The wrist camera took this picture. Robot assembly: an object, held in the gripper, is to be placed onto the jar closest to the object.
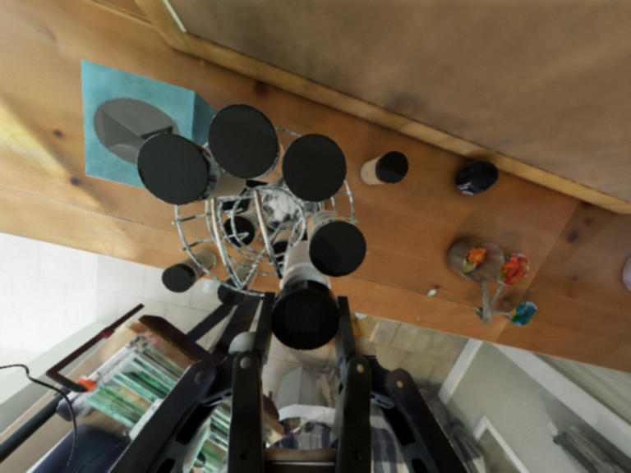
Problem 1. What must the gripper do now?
Shift the object 2 mm away from the camera. Then slide it straight on.
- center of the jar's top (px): (305, 295)
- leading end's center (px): (305, 309)
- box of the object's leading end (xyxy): [273, 279, 337, 337]
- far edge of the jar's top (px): (306, 317)
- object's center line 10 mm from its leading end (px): (305, 318)
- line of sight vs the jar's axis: 31 degrees
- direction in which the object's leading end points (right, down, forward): [-0.05, -0.22, 0.97]
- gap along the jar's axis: 21 mm
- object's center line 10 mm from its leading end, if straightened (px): (305, 318)
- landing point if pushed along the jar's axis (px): (305, 293)
